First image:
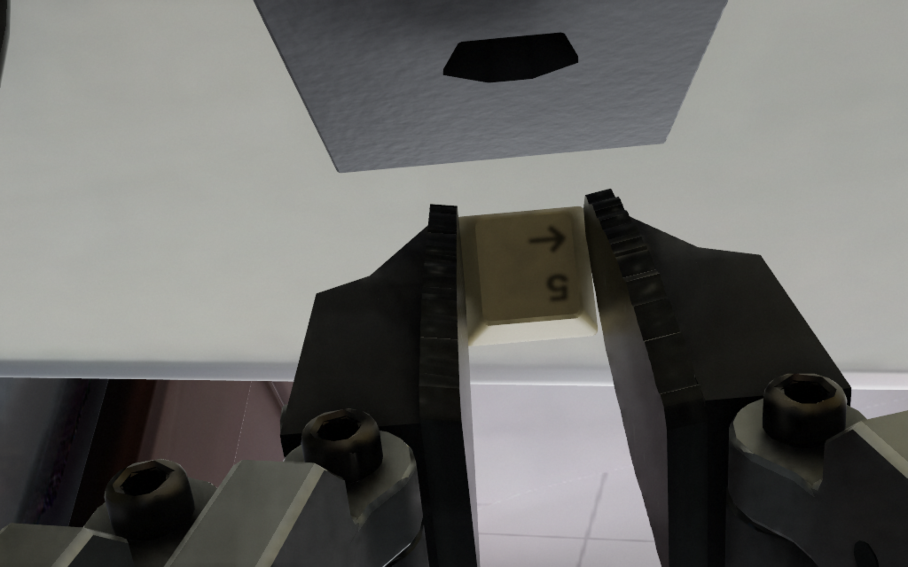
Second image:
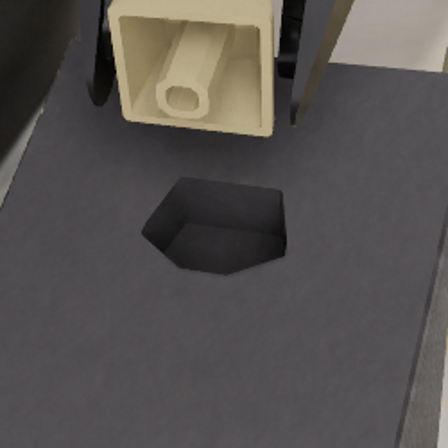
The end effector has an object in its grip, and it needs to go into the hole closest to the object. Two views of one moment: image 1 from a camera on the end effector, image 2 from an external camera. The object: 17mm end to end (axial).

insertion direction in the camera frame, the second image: [0.25, 0.51, 0.82]
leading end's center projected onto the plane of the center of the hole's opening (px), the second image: (211, 221)
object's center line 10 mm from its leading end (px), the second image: (197, 46)
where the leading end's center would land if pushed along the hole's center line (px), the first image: (504, 58)

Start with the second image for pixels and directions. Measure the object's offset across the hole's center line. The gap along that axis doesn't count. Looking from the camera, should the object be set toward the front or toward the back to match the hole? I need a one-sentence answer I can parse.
It should be set toward the front.

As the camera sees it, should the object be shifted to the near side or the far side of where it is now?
the near side

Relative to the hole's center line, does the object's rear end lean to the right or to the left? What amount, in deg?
right, 1.0°
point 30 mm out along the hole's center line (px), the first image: (532, 279)
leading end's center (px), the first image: (519, 207)
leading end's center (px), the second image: (201, 113)

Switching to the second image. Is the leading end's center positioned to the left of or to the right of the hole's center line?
left

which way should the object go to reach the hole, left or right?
right

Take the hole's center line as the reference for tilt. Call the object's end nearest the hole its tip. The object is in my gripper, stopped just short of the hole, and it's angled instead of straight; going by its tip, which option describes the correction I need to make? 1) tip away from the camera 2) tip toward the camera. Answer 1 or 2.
1
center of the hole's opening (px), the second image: (216, 226)
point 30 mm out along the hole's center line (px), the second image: (202, 58)
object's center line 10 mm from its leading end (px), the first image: (526, 282)
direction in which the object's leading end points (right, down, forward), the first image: [-0.08, -0.96, 0.27]
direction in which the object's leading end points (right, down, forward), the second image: [0.23, 0.56, 0.80]
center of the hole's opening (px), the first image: (510, 59)

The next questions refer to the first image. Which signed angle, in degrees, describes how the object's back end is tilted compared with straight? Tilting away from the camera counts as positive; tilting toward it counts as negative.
-3.5°

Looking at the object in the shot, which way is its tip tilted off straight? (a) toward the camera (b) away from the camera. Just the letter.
b

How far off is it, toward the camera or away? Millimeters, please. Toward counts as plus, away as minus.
+1 mm
